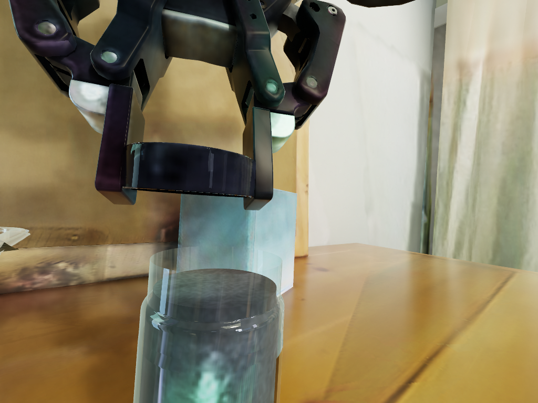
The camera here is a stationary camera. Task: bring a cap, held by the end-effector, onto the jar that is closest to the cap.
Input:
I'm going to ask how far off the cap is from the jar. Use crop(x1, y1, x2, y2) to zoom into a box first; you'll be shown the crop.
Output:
crop(60, 103, 360, 403)
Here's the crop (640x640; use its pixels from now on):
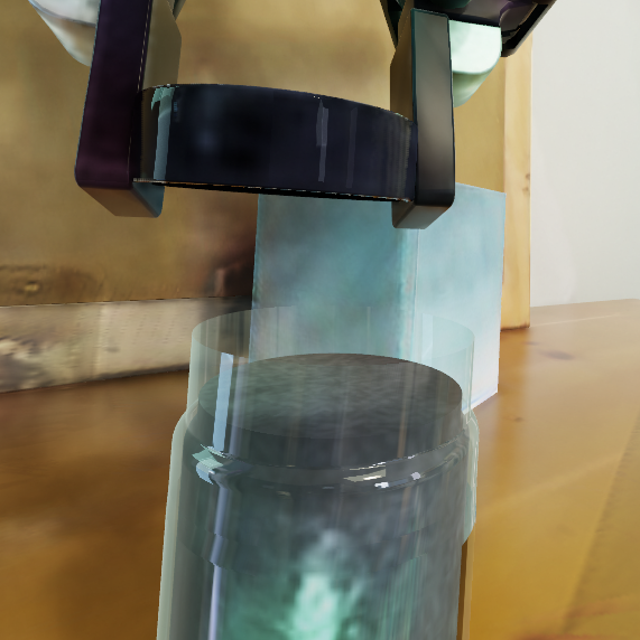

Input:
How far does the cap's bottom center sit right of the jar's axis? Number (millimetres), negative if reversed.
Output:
-10.3

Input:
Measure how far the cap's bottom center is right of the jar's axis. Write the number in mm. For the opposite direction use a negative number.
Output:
-10.3

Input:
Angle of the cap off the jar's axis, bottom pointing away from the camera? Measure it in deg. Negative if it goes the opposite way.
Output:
1

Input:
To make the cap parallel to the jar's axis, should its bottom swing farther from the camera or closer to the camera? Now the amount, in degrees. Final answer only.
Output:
Closer, 1°

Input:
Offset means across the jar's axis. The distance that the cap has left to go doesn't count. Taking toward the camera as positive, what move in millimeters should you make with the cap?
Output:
14.1 mm

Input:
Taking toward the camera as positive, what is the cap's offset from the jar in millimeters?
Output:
-14.1 mm
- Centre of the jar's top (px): (337, 385)
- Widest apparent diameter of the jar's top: 263 px
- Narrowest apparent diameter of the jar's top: 86 px
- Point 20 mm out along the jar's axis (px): (346, 248)
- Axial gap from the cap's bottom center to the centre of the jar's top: 28.0 mm
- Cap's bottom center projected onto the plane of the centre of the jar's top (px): (271, 359)
